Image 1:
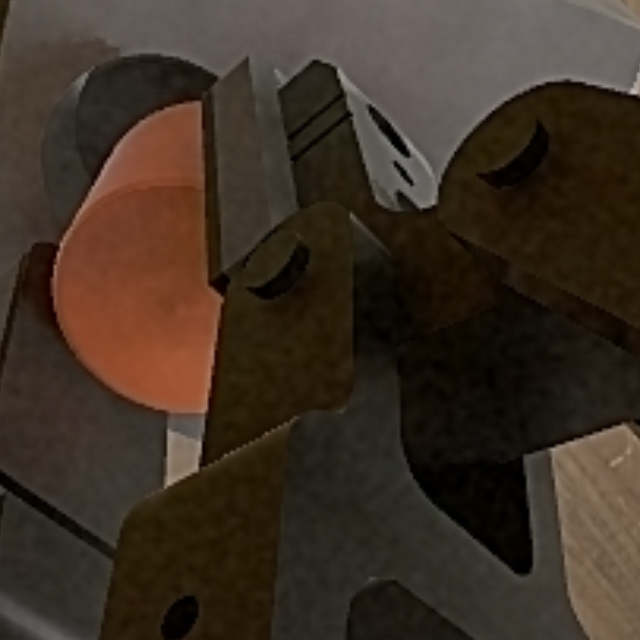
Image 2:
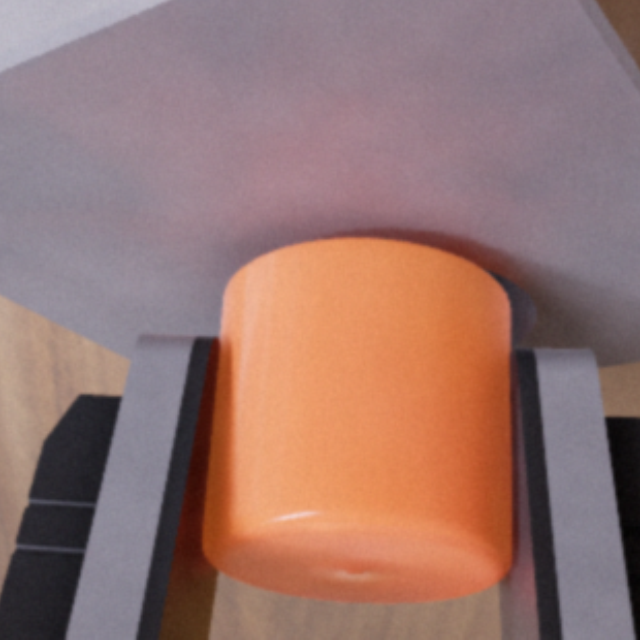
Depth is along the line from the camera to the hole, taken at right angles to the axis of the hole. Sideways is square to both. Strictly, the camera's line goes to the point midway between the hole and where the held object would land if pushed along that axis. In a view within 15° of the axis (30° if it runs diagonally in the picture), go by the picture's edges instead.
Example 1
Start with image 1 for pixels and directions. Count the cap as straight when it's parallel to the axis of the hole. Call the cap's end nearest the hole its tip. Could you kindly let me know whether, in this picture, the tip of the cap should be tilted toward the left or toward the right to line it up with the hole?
The tip should be tilted toward the right.
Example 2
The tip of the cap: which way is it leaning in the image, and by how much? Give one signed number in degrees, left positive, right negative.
3°
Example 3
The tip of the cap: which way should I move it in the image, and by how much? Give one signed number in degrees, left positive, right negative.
-3°
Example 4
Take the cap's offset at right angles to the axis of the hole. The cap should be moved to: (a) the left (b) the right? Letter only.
a
